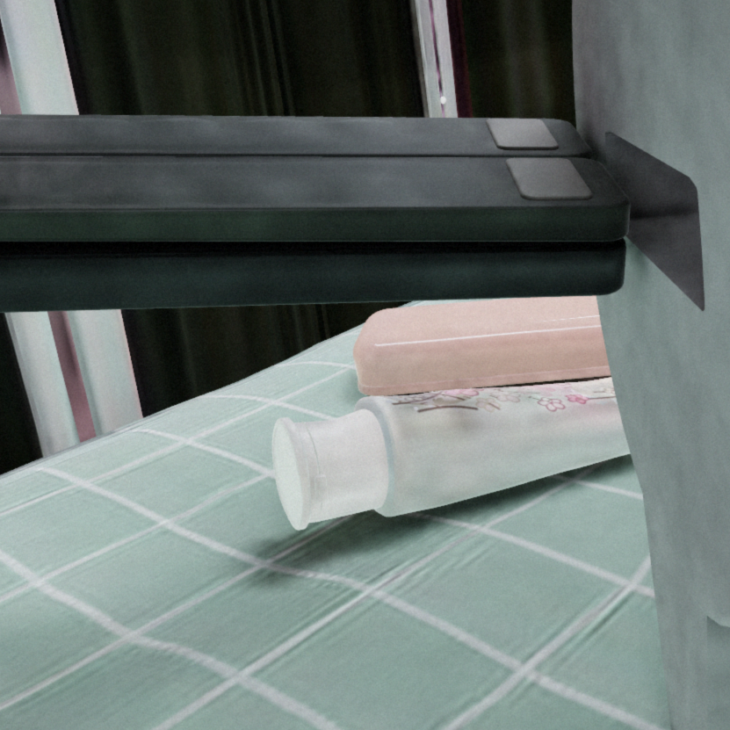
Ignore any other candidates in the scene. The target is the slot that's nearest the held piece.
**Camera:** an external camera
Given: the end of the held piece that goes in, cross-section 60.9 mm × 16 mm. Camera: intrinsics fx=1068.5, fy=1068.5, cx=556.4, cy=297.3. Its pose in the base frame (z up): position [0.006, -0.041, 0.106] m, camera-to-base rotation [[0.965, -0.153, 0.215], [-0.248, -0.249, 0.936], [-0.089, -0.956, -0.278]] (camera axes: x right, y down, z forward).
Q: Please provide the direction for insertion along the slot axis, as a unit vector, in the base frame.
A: [1.00, -0.10, 0.00]
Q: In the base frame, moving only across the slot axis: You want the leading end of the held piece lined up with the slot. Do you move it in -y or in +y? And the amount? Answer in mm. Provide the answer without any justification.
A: -y, 30 mm
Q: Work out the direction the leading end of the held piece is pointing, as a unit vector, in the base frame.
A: [0.99, -0.08, -0.12]
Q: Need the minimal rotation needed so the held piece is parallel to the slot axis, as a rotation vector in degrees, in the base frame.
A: [-1, -7, -1]
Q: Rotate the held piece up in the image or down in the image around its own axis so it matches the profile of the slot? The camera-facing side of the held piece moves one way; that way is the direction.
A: Up
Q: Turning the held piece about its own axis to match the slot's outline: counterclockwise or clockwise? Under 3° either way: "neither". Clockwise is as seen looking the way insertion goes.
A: Counterclockwise
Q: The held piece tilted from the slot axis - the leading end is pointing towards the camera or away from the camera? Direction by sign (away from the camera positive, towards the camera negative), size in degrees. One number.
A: 2.7
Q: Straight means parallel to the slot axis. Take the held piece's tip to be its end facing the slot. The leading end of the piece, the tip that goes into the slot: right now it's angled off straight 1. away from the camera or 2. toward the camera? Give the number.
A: 1
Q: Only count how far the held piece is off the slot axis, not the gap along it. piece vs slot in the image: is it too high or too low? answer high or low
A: high
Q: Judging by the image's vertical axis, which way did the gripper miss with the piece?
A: Up
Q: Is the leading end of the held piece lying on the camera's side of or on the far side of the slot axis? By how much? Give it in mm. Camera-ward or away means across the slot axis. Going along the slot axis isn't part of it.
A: Far side, 30 mm
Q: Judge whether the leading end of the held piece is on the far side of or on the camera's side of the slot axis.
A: Far side
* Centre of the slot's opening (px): [646, 205]
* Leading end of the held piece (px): [596, 195]
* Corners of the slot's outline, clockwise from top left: [603, 127], [698, 182], [705, 314], [611, 221]
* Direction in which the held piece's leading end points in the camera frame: [0.98, -0.02, 0.17]
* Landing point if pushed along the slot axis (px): [610, 194]
